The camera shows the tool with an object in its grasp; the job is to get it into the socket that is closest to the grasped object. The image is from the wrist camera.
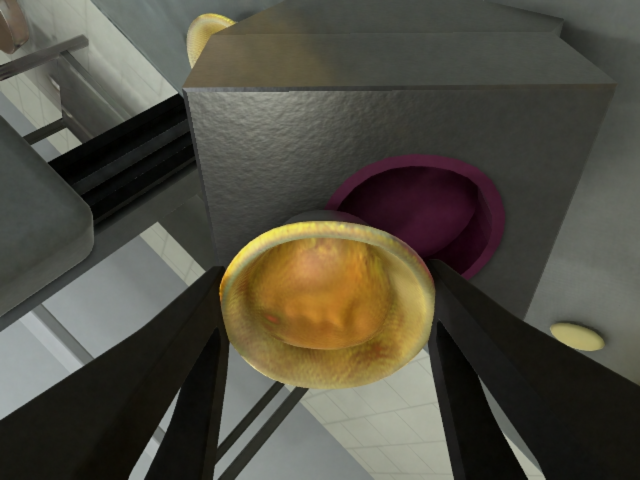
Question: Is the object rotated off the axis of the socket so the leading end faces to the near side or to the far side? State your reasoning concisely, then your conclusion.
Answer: If it were straight, the object would be seen about 42° from end-on
It's seen about 36° from end-on
Its tail end leans 42 - 36 = 6° to the near side, so its leading end points to the far side
=> Far side

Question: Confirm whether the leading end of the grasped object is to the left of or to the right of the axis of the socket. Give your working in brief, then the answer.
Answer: Leading end at [324, 257], socket at [408, 237]
Gap along the axis ≈ 3.8 mm
Pushed straight in, it lands at [323, 248]
Its miss has a component of 85.5 px left
Scale that way ≈ 3.64 px/mm
Offset = 85.5 / 3.64 = 23.5 mm
=> Left

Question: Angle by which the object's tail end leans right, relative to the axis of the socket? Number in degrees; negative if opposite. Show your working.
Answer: Leading end at [324, 257]
20 mm back along its center line: [326, 307]
If it were straight, that would be at [325, 312]
The difference has a component of 2.2 px right
At about 4.17 px/mm, that's 2.2 / 4.17 = 0.5 mm
Its tail end leans asin(0.5 / 20) = 1° that way, so its leading end points left
=> 1
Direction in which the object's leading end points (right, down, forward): [-0.02, -0.56, 0.83]
